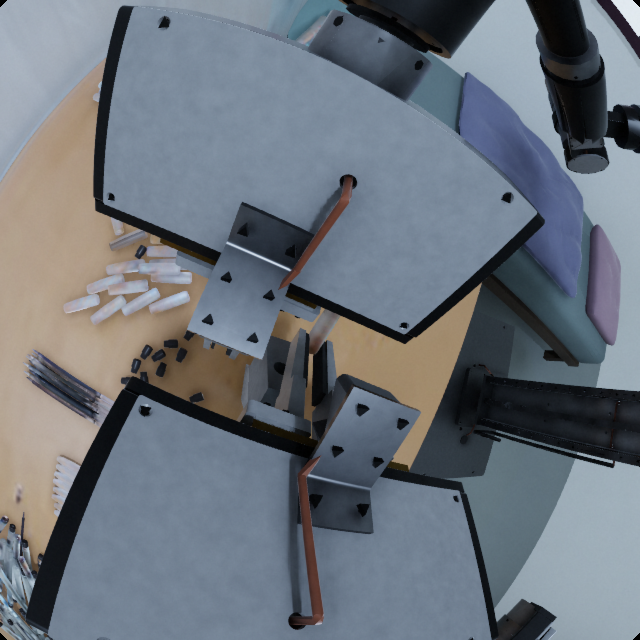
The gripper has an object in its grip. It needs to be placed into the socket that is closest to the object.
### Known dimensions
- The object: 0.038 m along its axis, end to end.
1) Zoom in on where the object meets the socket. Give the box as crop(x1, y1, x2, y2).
crop(240, 290, 360, 410)
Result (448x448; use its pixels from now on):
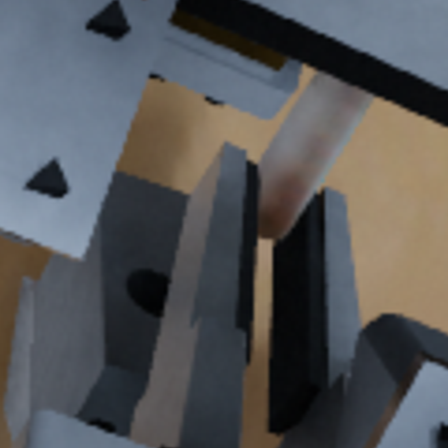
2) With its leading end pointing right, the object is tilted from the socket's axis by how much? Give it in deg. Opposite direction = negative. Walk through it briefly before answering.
Leading end at (256, 225)
20 mm back along its center line: (317, 129)
If it were straight, that would be at (313, 132)
The difference has a component of 2.2 px right
At about 6.22 px/mm, that's 2.2 / 6.22 = 0.4 mm
Its rear end leans asin(0.4 / 20) = 1° that way, so its leading end points left
Answer: -1
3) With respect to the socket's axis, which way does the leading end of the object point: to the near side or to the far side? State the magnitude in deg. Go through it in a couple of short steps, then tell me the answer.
If it were straight, the object would be seen about 60° from end-on
It's seen about 67° from end-on
Its rear end leans 67 - 60 = 7° to the far side, so its leading end points to the near side
Answer: 7° to the near side
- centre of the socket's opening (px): (157, 294)
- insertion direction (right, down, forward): [-0.47, 0.78, 0.41]
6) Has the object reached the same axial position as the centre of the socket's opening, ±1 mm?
no
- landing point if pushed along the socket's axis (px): (199, 318)
